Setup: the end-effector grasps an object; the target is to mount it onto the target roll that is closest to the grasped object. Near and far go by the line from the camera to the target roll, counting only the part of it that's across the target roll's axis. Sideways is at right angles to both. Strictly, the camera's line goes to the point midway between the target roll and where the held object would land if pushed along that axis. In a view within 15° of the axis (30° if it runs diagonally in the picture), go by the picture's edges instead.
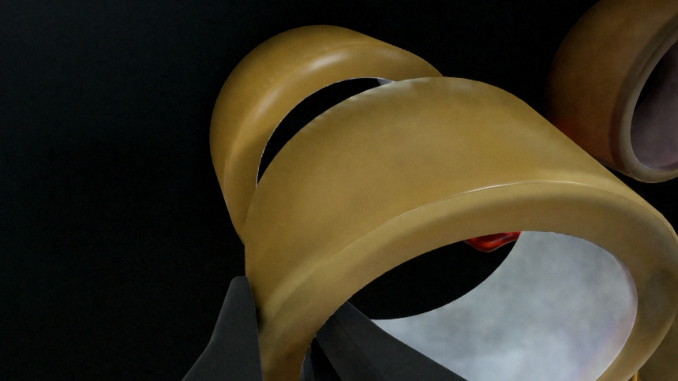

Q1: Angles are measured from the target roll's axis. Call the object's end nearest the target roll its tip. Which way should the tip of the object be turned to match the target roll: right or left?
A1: Left
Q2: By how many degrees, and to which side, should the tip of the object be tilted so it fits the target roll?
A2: 12.0° to the left
